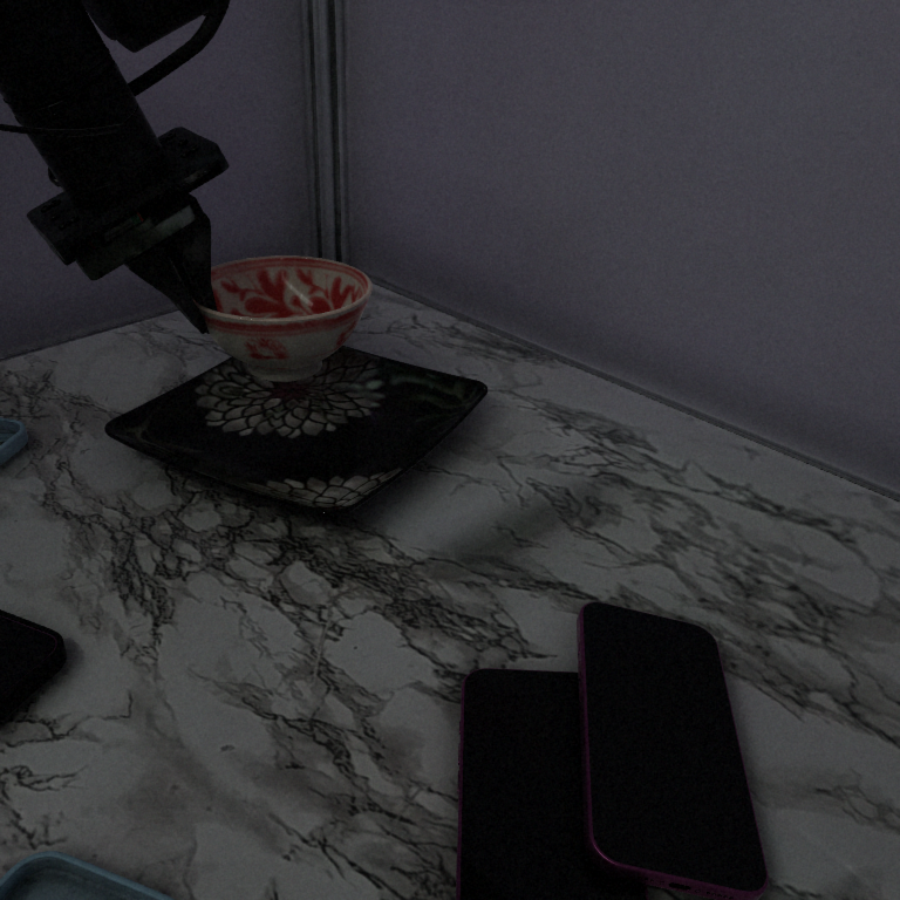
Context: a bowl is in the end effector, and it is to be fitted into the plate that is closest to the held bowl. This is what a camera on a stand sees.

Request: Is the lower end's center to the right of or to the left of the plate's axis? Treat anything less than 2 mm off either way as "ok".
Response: left
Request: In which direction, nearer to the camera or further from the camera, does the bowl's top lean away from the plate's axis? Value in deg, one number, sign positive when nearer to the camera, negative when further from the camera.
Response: -1
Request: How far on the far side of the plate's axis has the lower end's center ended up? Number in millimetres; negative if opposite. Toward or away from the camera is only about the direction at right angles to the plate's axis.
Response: 9
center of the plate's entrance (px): [306, 409]
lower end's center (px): [285, 366]
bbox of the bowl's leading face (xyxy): [247, 351, 322, 382]
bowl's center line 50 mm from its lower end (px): [280, 295]
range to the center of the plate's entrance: 62.8 cm
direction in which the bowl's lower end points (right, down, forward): [-0.03, 0.86, 0.50]
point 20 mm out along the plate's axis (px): [305, 383]
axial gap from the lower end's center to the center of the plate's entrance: 29 mm
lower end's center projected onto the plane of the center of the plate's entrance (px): [287, 404]
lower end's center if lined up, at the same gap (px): [304, 371]
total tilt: 1 deg
